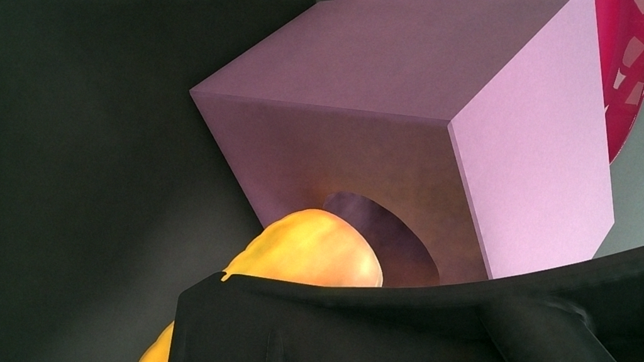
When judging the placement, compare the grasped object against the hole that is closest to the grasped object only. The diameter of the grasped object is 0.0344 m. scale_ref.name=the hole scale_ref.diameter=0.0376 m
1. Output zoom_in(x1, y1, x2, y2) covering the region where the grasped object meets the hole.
zoom_in(310, 52, 620, 362)
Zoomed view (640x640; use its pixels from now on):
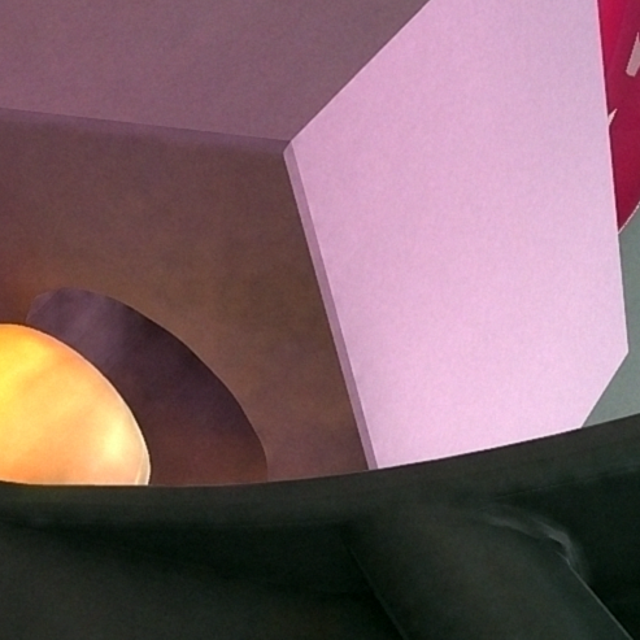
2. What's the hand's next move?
Swing the grasped object's rear end 13° towards the camera, pivoting on its leading end. Move the grasped object 6.7 mm right and 1.8 mm away from the camera. Then slide it straight in.
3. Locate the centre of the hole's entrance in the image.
(139, 405)
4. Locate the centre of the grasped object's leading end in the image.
(94, 374)
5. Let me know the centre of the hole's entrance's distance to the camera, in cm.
14.1 cm
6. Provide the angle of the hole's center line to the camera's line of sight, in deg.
63°
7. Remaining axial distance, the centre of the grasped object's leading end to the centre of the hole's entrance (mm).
2.0 mm
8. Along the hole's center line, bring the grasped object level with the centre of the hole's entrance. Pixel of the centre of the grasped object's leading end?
(104, 363)
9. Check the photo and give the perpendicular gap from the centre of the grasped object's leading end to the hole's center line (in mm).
6.9 mm
